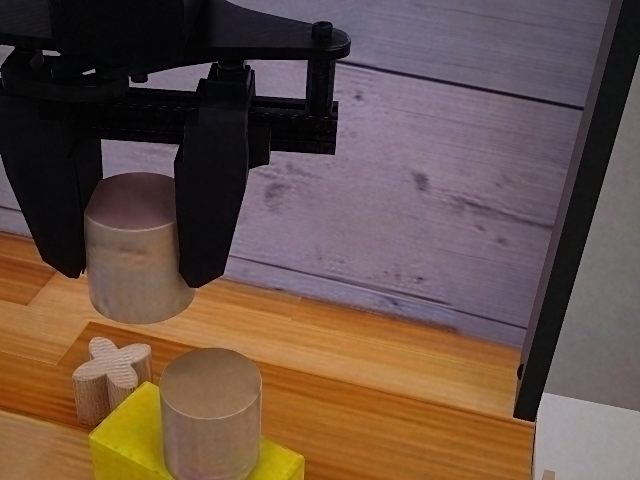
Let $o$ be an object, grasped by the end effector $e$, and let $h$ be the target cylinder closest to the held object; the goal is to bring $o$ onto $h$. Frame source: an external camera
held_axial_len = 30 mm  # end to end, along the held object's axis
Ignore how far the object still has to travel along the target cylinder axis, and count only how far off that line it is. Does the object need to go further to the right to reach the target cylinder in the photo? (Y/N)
Y

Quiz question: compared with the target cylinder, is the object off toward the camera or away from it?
Away from it

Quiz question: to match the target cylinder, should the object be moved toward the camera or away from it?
Toward it
